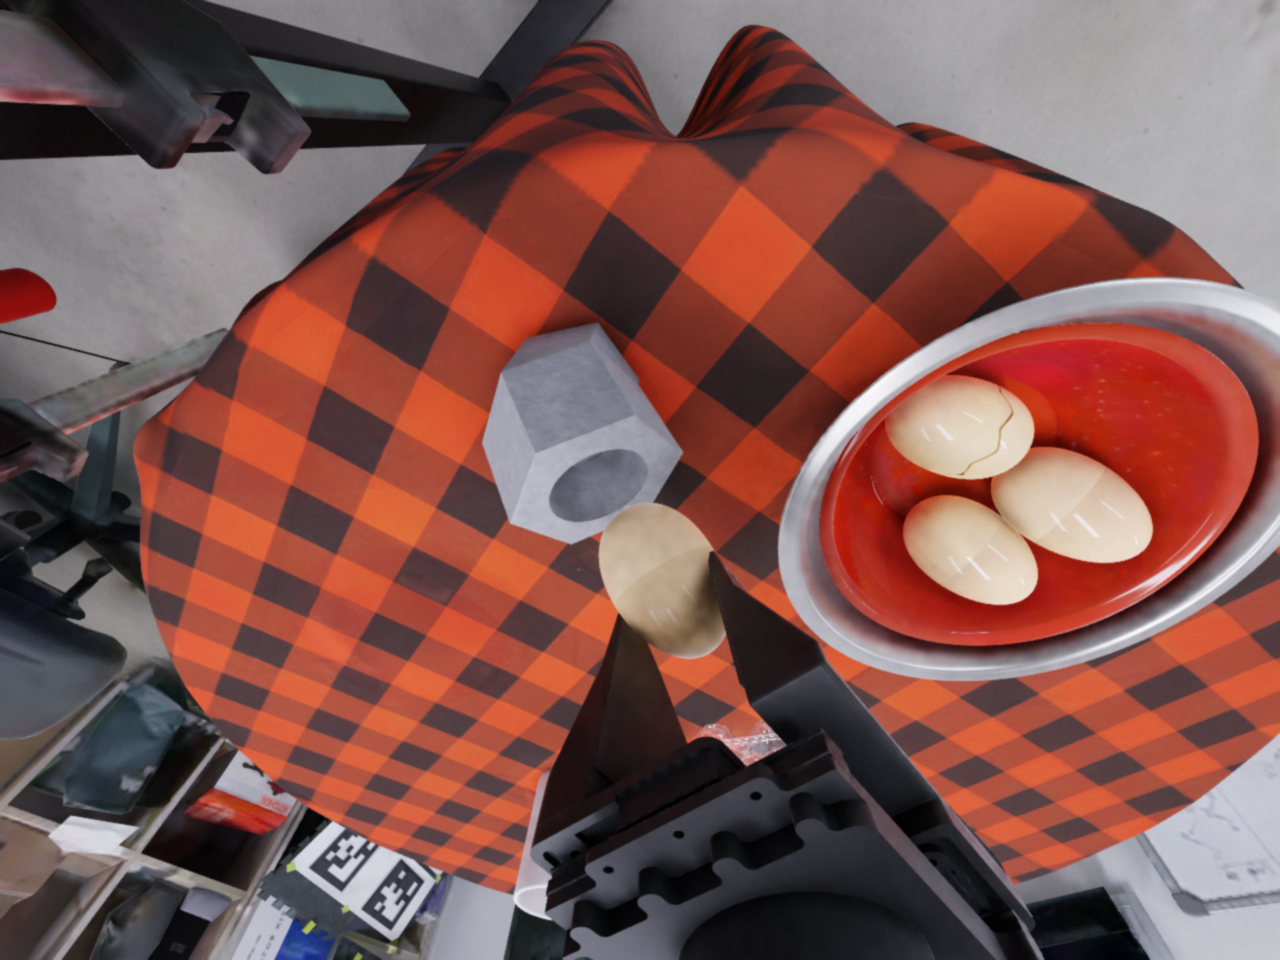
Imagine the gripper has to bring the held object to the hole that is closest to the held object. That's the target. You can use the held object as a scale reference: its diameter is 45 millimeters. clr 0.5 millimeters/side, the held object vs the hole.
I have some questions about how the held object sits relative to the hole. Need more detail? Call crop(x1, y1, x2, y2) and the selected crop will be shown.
crop(490, 330, 850, 690)
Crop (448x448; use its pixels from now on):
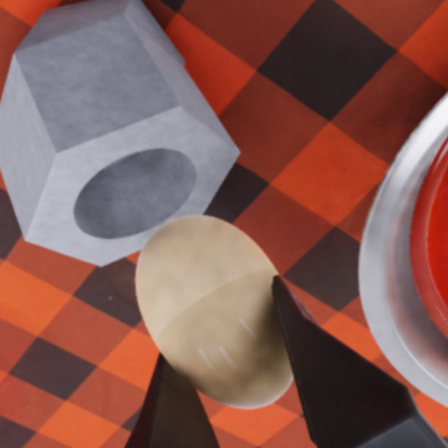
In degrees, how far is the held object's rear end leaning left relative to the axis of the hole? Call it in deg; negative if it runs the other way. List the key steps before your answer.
Leading end at [165, 226]
50 mm back along its center line: [247, 356]
If it were straight, that would be at [232, 355]
The difference has a component of 13.1 px right
At about 3.32 px/mm, that's 13.1 / 3.32 = 3.9 mm
Its rear end leans asin(3.9 / 50) = 4° that way, so its leading end points left
So: -4
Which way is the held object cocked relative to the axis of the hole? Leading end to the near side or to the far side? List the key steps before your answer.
If it were straight, the held object would be seen about 58° from end-on
It's seen about 72° from end-on
Its rear end leans 72 - 58 = 14° to the far side, so its leading end points to the near side
So: Near side
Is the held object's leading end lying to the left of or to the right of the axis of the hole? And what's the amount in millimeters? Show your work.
Leading end at [165, 226], hole at [137, 196]
Gap along the axis ≈ 16.2 mm
Pushed straight in, it lands at [147, 191]
Its miss has a component of 11.9 px right
Scale that way ≈ 2.86 px/mm
Offset = 11.9 / 2.86 = 4.2 mm
So: 4.2 mm right
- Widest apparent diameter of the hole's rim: 132 px
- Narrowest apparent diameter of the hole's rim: 76 px
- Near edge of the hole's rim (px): [117, 159]
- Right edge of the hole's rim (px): [195, 166]
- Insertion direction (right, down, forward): [-0.41, -0.72, 0.56]
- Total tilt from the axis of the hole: 14°
